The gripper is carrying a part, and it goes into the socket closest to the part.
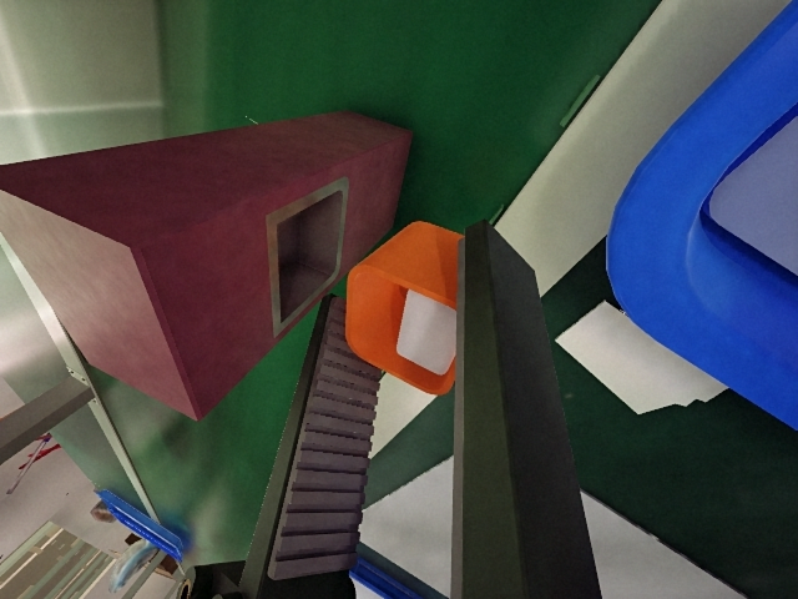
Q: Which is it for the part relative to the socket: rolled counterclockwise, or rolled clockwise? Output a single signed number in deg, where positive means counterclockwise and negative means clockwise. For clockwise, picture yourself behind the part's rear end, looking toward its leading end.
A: +2
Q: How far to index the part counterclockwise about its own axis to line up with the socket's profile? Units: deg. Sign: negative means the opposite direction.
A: -2
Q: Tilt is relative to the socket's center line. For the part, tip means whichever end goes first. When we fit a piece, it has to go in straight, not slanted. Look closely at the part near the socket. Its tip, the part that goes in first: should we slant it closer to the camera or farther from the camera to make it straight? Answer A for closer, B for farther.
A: A
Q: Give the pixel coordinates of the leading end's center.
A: [377, 280]
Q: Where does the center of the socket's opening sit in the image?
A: [313, 253]
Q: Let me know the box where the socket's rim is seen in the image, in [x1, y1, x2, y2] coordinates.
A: [276, 187, 343, 323]
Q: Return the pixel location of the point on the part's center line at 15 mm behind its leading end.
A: [421, 299]
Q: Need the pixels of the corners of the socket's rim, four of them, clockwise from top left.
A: [276, 224], [343, 187], [335, 272], [281, 323]
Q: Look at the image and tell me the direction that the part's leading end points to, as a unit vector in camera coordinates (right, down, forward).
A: [-0.87, -0.39, 0.28]
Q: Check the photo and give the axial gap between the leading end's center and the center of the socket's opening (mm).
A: 22
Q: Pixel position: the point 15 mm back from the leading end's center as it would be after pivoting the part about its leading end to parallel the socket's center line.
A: [423, 298]
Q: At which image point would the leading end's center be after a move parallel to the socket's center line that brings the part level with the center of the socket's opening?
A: [312, 254]
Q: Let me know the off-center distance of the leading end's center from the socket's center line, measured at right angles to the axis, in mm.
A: 0
